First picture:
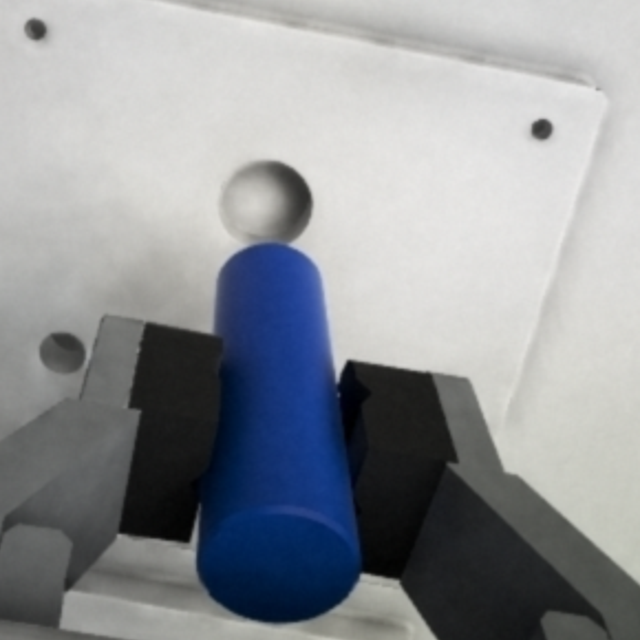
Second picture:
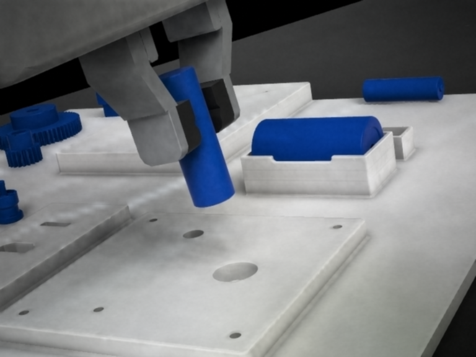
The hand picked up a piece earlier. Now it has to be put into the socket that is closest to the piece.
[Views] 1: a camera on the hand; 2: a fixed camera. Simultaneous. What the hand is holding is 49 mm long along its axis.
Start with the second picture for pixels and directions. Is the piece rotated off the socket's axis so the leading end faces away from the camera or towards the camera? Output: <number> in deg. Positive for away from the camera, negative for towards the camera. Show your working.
If it were straight, the piece would be seen about 71° from end-on
It's seen about 75° from end-on
Its rear end leans 75 - 71 = 4° away from the camera, so its leading end points towards the camera
So: -4
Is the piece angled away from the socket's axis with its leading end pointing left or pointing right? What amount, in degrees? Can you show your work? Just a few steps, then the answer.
Leading end at (214, 199)
30 mm back along its center line: (189, 123)
If it were straight, that would be at (200, 121)
The difference has a component of 11.9 px left
At about 2.78 px/mm, that's 11.9 / 2.78 = 4.3 mm
Its rear end leans asin(4.3 / 30) = 8° that way, so its leading end points right
So: 8° right
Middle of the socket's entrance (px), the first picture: (264, 206)
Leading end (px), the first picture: (269, 287)
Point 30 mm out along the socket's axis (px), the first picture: (267, 272)
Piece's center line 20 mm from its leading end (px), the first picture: (272, 374)
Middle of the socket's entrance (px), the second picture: (235, 271)
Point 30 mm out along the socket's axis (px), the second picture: (221, 197)
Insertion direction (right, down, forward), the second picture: [0.16, 0.94, 0.30]
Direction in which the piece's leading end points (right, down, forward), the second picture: [0.30, 0.92, 0.25]
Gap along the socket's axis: 29.5 mm
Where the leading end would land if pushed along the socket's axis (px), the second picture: (228, 271)
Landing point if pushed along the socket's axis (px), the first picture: (266, 220)
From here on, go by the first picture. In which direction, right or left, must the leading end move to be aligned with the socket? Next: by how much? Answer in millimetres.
0.1 mm left
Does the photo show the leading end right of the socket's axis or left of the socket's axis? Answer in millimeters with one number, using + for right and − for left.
0.1
